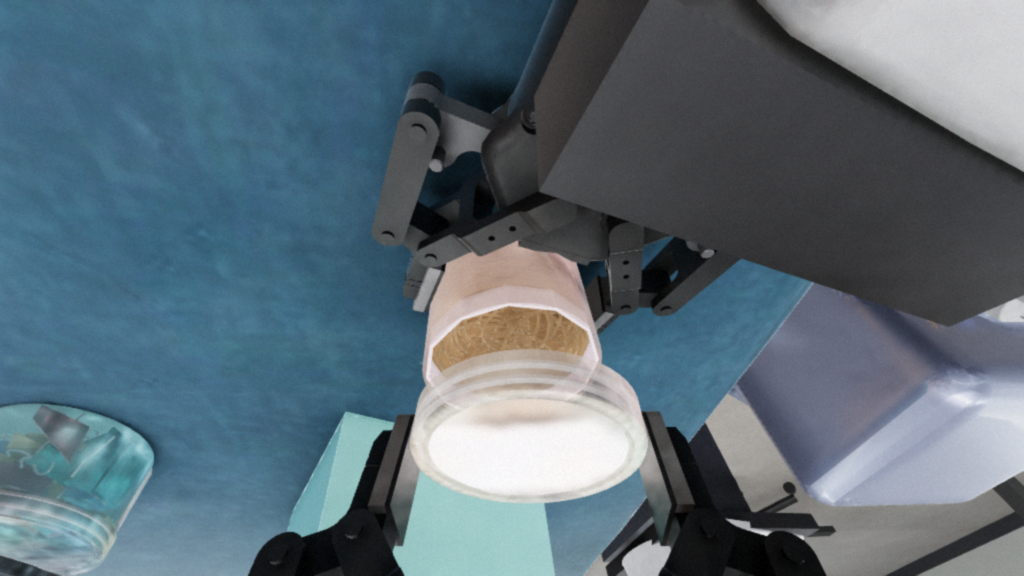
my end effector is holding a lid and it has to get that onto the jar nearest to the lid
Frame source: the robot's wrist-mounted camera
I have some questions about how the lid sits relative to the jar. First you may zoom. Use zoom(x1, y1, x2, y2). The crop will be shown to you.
zoom(340, 180, 730, 570)
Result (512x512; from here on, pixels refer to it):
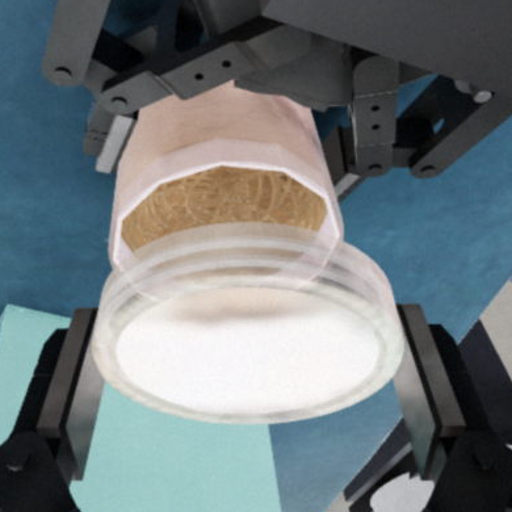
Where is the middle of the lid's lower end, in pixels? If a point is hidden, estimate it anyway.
(245, 314)
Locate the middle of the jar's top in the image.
(224, 248)
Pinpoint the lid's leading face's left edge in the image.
(104, 319)
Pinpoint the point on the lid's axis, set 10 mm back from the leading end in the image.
(246, 347)
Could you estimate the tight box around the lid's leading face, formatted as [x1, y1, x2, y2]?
[101, 221, 392, 379]
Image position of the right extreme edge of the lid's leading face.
(391, 309)
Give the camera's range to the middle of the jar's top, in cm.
18.4 cm
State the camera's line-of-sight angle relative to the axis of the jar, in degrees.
50°
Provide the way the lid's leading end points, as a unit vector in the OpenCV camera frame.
[0.01, -0.67, 0.74]
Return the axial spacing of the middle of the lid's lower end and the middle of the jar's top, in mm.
28.0 mm
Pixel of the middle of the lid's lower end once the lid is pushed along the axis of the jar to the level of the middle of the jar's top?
(235, 240)
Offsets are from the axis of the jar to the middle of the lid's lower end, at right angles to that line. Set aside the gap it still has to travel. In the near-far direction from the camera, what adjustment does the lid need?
Move it farther from the camera.
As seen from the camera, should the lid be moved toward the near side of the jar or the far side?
far
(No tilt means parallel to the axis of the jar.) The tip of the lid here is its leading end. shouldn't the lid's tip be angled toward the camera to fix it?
no
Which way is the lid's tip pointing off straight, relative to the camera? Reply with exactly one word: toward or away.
toward
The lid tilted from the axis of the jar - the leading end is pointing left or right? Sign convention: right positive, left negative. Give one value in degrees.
6
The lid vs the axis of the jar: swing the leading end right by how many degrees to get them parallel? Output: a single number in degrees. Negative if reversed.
-6
